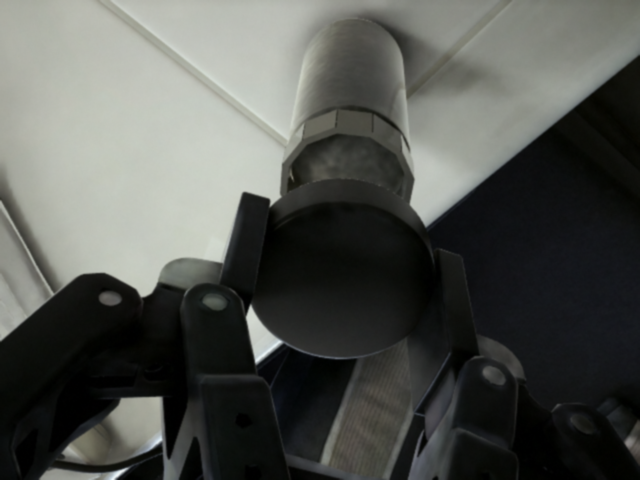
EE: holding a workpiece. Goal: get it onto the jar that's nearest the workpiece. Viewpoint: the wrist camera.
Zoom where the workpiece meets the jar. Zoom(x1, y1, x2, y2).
zoom(170, 60, 530, 420)
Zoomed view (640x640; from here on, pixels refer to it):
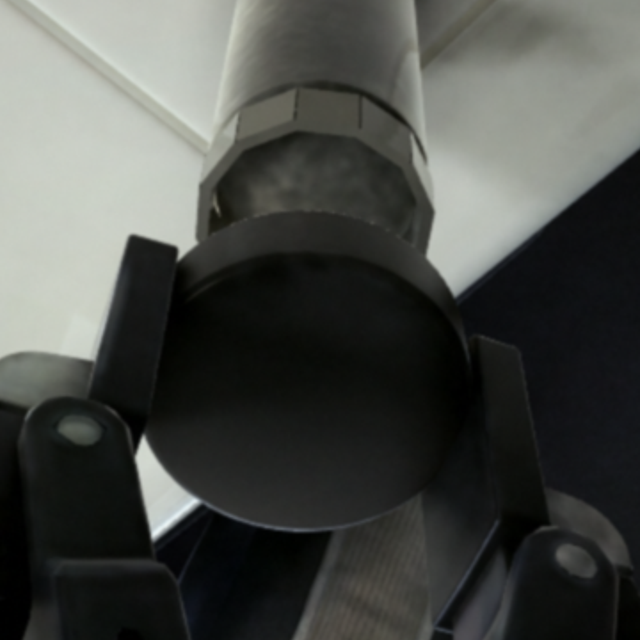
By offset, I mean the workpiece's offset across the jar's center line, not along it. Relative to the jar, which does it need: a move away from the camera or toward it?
away
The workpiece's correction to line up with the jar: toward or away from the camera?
Away
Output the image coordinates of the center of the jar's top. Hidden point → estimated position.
(313, 226)
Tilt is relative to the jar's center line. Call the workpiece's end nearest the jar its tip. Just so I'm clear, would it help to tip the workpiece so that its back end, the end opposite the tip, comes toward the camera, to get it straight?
No
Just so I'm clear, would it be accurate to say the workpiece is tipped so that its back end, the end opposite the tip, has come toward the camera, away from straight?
Yes
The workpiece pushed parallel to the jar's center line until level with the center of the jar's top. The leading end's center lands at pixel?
(310, 216)
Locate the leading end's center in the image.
(303, 351)
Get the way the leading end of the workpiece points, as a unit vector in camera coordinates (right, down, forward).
[0.03, -0.53, 0.85]
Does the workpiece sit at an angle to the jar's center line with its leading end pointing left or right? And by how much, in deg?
1° left
